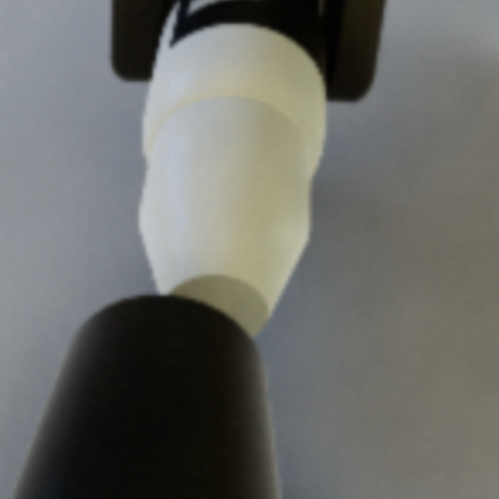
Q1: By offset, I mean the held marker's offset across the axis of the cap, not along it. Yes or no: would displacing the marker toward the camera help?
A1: No

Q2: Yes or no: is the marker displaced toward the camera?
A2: Yes

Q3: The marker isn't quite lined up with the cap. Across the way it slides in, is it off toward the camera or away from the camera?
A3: toward

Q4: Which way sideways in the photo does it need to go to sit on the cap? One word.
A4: left

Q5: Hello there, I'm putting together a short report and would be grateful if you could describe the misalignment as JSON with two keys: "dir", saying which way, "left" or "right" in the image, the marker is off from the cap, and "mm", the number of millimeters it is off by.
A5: {"dir": "right", "mm": 3.3}

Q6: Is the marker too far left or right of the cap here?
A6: right

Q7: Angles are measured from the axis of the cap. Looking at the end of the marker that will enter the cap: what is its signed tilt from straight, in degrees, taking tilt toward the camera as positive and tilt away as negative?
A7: -10°
